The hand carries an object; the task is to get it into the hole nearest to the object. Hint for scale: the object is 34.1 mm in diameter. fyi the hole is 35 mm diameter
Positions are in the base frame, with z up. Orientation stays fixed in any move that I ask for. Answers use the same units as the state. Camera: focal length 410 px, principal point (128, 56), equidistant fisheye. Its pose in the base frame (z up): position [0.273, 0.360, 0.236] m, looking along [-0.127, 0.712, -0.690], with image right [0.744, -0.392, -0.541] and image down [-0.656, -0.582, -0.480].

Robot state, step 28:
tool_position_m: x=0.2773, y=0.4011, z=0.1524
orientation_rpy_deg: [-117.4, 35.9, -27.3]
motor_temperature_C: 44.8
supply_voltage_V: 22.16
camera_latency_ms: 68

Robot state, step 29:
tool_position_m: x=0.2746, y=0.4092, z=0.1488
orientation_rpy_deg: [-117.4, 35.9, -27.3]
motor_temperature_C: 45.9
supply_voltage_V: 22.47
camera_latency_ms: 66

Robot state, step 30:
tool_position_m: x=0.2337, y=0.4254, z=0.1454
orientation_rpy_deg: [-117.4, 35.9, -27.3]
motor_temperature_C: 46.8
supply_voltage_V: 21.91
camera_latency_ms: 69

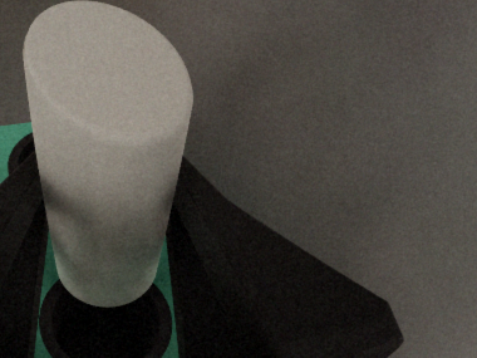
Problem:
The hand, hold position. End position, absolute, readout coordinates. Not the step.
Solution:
x=0.2337, y=0.4254, z=0.1454

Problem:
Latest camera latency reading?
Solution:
69 ms

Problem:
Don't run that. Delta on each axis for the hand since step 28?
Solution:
x=-0.0436, y=0.0243, z=-0.0070
